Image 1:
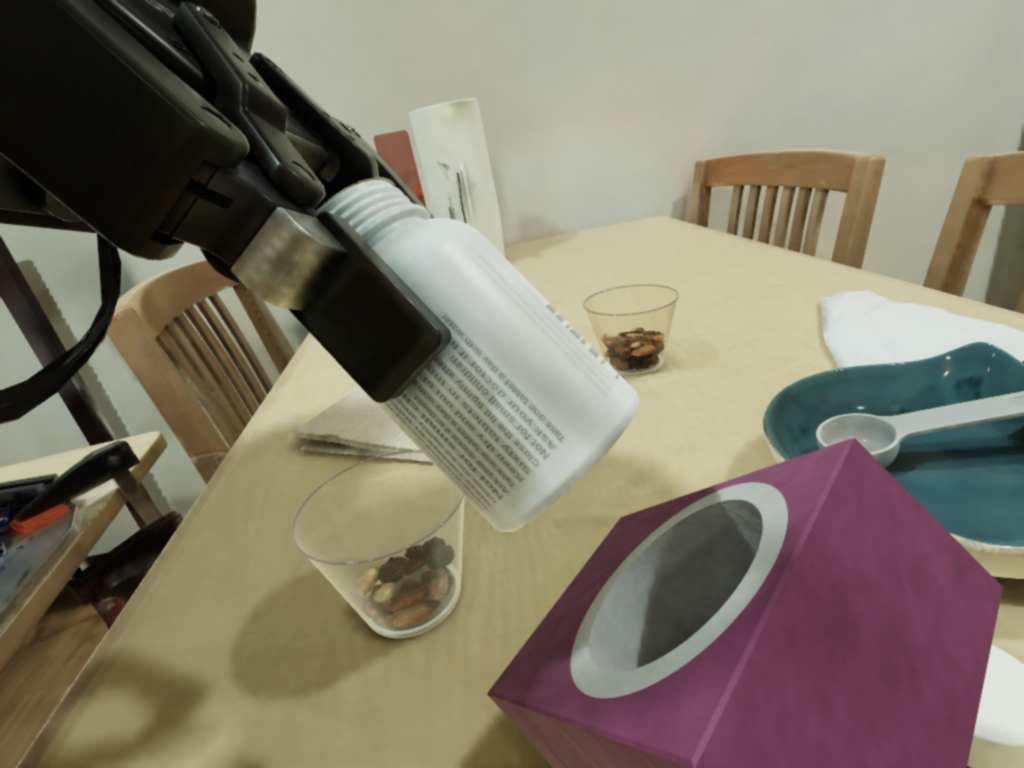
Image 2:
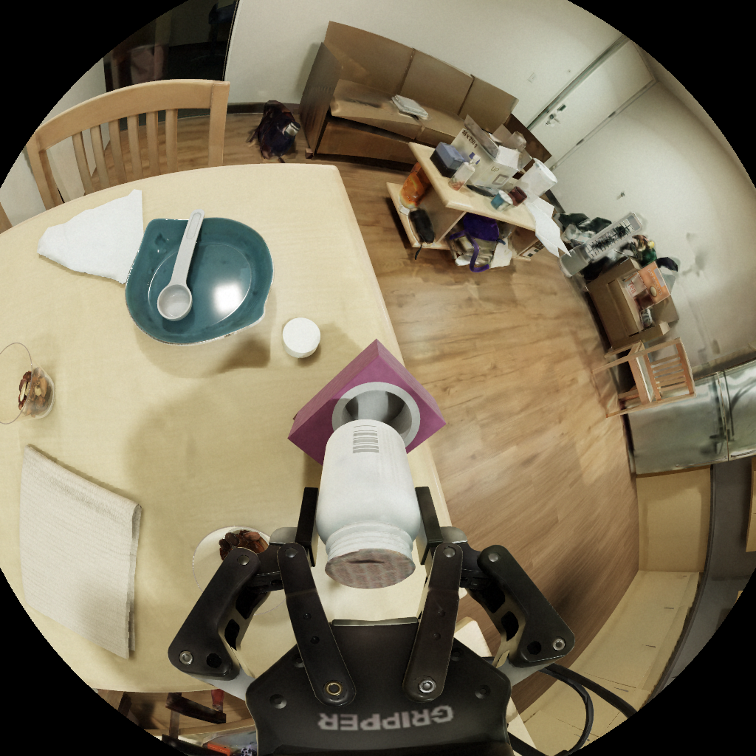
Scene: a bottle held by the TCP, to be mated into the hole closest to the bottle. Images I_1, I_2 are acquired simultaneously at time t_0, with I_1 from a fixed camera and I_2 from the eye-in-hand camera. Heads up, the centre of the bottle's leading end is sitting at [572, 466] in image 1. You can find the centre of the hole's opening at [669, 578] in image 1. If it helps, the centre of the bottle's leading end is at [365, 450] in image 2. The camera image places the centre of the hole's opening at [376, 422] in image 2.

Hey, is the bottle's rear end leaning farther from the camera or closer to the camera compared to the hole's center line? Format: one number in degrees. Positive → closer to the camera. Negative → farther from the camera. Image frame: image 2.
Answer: 0

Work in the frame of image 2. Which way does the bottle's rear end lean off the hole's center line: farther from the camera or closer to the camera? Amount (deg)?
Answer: 0 degrees

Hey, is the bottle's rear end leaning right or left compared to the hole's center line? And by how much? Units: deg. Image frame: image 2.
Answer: Right, 1 degree

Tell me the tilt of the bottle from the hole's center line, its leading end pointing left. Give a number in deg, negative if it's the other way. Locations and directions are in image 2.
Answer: 1
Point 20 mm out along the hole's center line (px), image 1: [611, 517]
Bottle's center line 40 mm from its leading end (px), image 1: [467, 357]
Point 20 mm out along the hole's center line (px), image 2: [377, 437]
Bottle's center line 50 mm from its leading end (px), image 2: [367, 509]
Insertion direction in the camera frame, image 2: [-0.04, -0.38, 0.92]
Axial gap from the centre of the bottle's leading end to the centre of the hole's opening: 34.4 mm
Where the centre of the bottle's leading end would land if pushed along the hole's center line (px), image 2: [365, 423]
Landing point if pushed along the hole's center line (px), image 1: [665, 564]

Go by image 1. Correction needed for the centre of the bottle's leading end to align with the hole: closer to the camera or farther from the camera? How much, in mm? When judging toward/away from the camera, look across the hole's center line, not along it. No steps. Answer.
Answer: Closer, 8.0 mm

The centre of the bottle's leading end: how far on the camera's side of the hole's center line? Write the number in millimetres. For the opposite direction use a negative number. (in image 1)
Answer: -8.0
